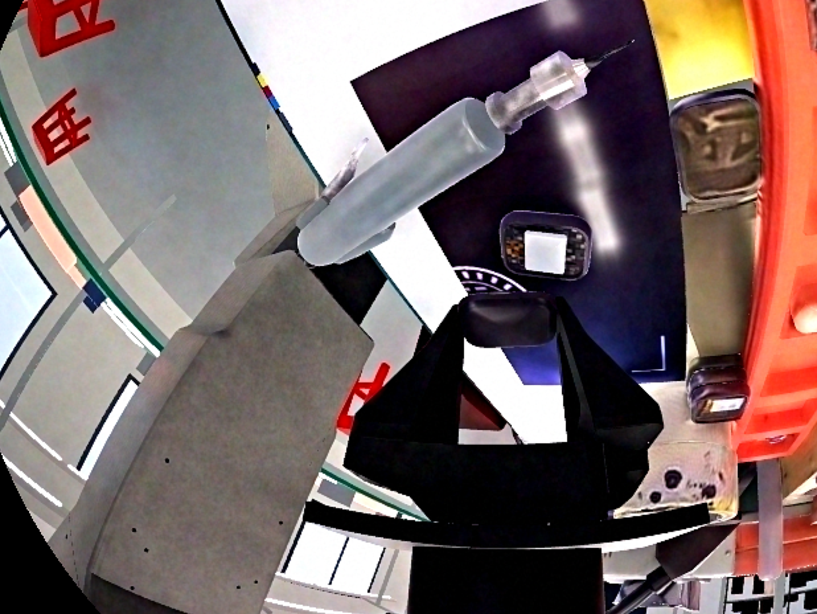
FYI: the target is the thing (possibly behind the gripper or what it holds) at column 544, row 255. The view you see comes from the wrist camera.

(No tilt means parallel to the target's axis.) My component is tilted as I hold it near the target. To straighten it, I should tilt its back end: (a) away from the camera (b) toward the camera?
a
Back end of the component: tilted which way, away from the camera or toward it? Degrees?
Toward the camera, 4°
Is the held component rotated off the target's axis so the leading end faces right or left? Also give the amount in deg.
Left, 13°
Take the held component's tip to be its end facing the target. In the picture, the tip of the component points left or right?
left
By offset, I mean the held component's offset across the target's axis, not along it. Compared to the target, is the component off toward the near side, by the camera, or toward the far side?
Toward the far side, 9.2 mm.
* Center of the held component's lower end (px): (508, 319)
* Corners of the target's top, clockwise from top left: (523, 233), (566, 238), (564, 275), (524, 270)
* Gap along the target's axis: 35.4 mm
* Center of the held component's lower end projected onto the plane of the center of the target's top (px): (524, 264)
